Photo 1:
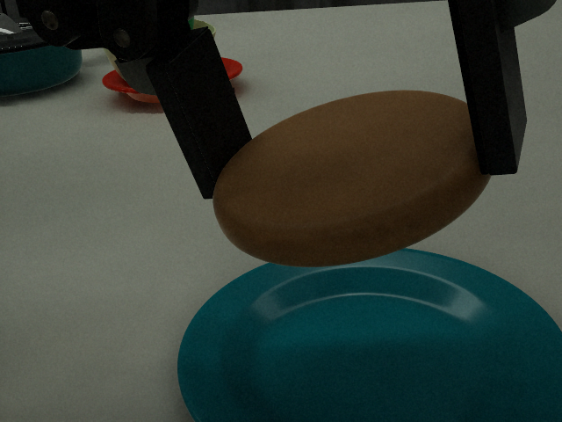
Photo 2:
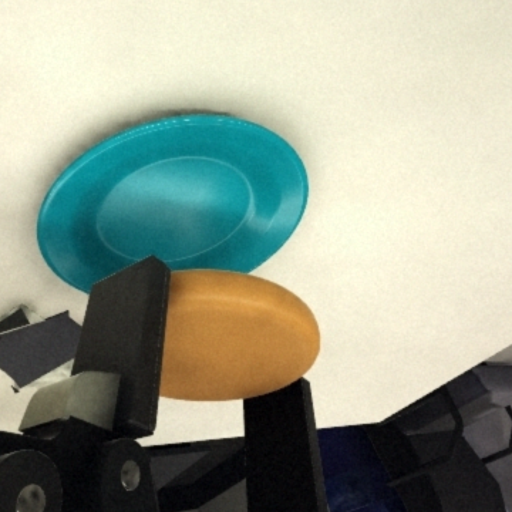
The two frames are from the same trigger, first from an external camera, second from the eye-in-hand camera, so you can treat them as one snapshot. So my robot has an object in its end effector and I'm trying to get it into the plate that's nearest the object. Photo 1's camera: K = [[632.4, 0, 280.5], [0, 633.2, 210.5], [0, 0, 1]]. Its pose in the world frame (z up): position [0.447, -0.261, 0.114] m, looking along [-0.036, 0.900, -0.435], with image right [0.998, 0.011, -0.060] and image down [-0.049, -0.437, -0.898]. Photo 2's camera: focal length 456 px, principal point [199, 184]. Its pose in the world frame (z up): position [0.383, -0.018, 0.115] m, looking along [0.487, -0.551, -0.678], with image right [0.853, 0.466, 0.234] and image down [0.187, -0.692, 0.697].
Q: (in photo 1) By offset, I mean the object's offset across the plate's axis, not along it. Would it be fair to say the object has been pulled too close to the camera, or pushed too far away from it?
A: pushed
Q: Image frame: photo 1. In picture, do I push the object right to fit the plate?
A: Yes
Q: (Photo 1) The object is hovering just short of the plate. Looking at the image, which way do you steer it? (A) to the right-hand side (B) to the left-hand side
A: A
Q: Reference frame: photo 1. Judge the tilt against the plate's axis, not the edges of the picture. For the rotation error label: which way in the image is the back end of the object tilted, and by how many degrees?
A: Left, 12.9°
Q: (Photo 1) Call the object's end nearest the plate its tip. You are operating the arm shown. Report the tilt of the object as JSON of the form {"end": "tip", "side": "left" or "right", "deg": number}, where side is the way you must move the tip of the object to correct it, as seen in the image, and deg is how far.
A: {"end": "tip", "side": "left", "deg": 12.9}
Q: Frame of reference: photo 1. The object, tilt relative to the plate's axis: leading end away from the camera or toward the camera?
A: Away
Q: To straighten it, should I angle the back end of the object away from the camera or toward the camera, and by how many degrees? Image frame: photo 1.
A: Away from the camera, 6.9 degrees
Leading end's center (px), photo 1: [352, 185]
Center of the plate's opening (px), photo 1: [366, 337]
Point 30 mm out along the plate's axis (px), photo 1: [366, 237]
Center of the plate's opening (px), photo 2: [180, 228]
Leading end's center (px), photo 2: [204, 328]
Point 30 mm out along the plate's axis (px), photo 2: [198, 298]
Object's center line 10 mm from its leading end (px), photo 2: [204, 360]
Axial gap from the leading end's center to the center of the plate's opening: 42.5 mm
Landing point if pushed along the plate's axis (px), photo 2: [176, 221]
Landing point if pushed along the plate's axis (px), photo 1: [354, 330]
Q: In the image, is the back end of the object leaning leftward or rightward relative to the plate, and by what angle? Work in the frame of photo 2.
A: Leftward, 14.1°
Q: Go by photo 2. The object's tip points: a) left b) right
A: b
